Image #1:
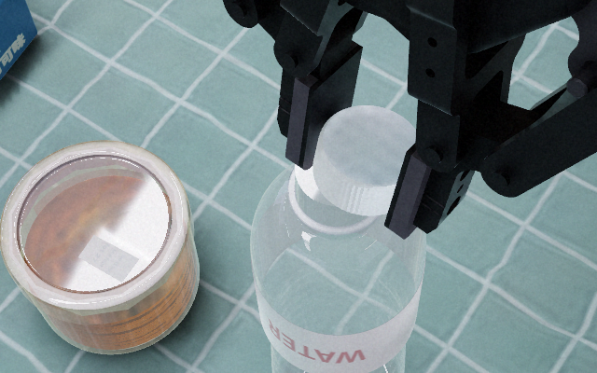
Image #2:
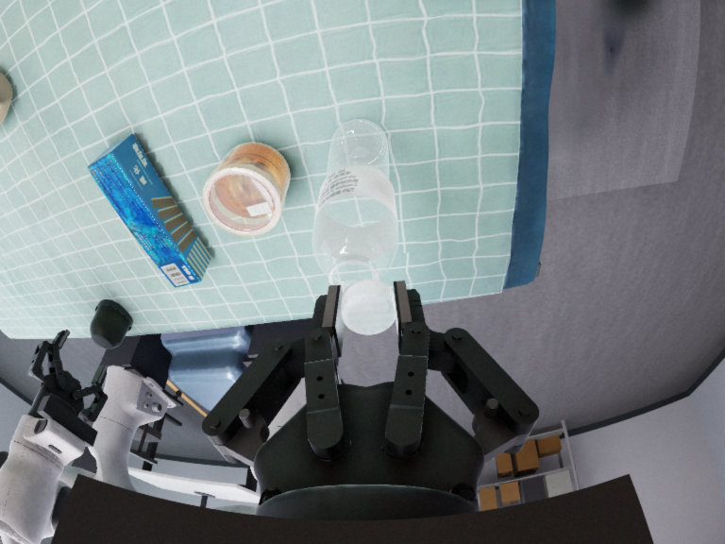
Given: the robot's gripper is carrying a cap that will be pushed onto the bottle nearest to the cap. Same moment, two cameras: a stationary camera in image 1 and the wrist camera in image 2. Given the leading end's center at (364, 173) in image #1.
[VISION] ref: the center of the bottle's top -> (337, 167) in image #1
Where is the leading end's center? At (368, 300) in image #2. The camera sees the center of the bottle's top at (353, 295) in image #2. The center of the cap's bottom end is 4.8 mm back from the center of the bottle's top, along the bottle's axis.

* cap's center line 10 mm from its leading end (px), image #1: (369, 152)
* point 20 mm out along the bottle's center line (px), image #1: (337, 132)
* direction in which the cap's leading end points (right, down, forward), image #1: [-0.10, 0.58, 0.81]
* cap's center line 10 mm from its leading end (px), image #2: (368, 311)
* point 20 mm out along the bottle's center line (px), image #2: (352, 323)
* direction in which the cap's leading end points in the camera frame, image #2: [0.00, -0.56, 0.83]
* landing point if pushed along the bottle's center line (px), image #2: (368, 293)
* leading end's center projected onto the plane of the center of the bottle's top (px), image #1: (364, 181)
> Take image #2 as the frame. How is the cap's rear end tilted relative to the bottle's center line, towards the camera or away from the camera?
towards
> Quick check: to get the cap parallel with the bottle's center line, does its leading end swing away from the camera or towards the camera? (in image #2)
towards
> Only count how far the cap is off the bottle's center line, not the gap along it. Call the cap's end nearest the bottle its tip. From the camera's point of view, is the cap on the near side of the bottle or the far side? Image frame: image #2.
The near side.
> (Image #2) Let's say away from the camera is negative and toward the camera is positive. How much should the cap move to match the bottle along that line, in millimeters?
-2 mm
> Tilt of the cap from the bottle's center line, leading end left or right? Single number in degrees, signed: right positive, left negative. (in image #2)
0
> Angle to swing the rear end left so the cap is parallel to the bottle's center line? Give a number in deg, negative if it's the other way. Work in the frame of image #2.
0
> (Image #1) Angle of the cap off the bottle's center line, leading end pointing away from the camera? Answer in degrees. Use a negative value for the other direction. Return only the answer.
-8
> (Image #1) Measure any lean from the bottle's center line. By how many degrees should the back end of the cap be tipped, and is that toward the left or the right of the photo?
7°, toward the left.
